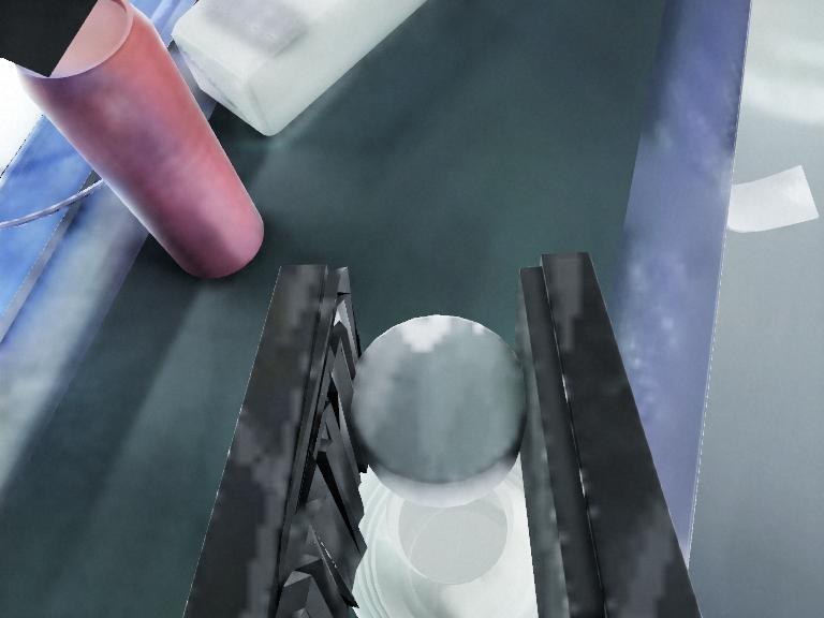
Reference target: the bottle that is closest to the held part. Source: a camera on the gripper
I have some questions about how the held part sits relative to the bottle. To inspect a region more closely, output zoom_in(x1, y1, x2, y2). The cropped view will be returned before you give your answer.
zoom_in(230, 228, 620, 618)
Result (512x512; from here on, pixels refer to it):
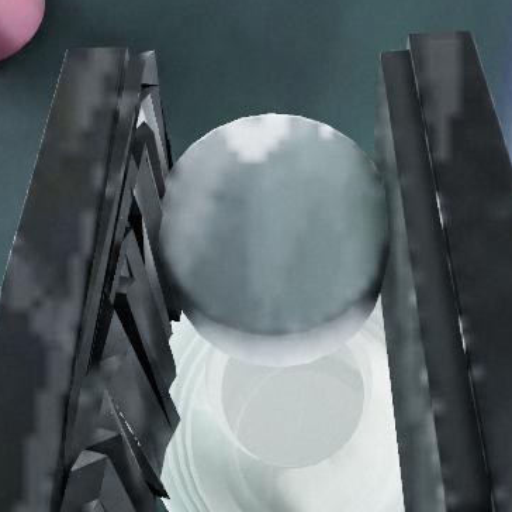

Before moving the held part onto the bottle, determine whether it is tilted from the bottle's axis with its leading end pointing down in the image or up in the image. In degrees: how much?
7 deg down

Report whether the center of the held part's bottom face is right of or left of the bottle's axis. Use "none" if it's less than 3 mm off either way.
none

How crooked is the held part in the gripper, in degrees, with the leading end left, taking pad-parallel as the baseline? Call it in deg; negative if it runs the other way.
0

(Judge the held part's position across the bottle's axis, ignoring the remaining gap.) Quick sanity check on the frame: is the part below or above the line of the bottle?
Above

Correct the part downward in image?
Yes

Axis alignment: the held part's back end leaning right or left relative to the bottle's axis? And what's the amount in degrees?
0 deg

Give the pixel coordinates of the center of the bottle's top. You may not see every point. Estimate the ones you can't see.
(288, 374)

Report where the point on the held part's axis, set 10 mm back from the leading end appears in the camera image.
(273, 228)

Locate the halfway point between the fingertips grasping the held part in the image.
(271, 135)

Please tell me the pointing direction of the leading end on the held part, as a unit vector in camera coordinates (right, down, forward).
[0.08, 0.51, 0.86]

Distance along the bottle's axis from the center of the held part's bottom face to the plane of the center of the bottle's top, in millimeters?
Unclear from nearly end-on: about 7 to 20 mm. A look from the side would settle it.

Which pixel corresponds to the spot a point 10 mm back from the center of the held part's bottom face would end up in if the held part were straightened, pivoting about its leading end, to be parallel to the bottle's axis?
(273, 238)

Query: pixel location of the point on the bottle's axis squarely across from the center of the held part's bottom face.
(283, 357)
